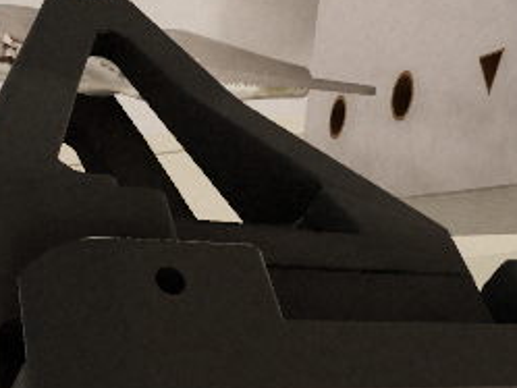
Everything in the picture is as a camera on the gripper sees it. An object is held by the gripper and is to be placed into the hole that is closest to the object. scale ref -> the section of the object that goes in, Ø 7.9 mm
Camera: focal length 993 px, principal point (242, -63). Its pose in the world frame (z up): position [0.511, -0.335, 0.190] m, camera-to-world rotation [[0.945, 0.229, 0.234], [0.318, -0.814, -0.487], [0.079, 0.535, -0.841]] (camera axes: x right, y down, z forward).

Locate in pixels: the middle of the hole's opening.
(402, 95)
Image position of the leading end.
(373, 90)
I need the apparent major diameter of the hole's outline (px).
42
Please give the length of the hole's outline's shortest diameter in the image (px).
17
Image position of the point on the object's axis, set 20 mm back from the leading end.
(293, 81)
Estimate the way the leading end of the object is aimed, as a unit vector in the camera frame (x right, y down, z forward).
[0.86, 0.17, 0.49]
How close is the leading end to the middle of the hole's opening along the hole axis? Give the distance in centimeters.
0.49 cm
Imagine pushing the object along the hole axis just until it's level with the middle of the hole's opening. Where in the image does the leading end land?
(395, 95)
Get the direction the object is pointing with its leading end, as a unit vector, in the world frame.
[0.96, -0.10, -0.25]
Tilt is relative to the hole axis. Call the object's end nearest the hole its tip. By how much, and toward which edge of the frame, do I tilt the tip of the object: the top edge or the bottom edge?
4° toward the bottom edge
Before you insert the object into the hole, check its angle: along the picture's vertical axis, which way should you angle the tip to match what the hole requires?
Down
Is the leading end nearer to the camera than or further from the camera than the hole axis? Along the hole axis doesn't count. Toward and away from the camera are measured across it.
further
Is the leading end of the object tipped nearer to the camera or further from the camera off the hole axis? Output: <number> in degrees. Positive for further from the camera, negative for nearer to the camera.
15
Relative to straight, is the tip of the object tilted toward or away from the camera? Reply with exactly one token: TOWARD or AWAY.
AWAY
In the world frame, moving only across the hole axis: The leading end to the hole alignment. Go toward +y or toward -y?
+y
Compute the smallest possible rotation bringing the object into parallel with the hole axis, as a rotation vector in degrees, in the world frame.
[0, -15, 6]
